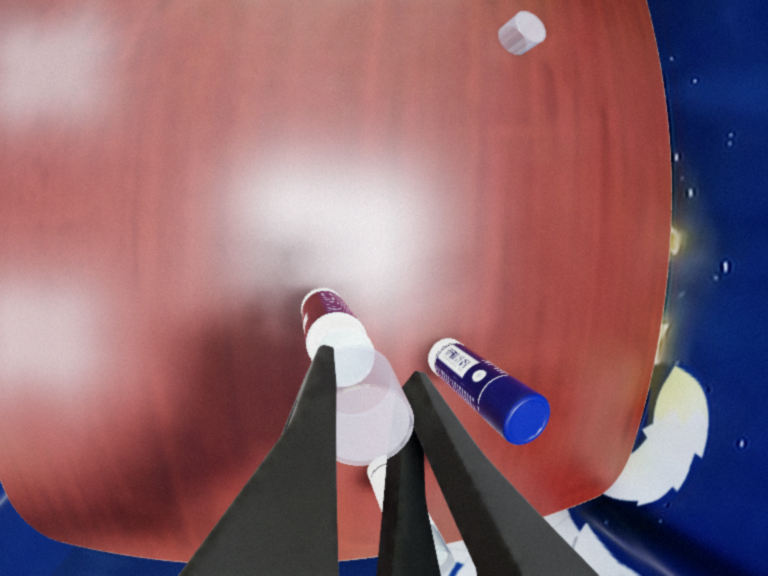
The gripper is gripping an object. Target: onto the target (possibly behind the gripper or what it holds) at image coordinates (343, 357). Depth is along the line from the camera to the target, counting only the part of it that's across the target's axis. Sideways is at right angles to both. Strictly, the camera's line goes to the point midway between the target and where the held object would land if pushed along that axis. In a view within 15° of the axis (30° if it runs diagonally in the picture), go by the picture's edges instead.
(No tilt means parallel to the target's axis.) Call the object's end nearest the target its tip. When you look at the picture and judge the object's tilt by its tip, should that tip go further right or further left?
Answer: The tip should go further left.
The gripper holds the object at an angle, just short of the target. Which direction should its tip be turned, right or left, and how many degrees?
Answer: Left, 5 degrees
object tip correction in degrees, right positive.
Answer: -5
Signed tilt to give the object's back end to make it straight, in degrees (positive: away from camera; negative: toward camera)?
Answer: -5°
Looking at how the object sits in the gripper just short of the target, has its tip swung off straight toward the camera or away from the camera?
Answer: Its tip has swung 5° toward the camera.
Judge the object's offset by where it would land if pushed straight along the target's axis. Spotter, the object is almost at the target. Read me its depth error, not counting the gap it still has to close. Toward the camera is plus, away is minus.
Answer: -1.6 mm
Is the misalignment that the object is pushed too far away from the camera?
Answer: Yes
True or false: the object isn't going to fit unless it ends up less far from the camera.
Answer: True
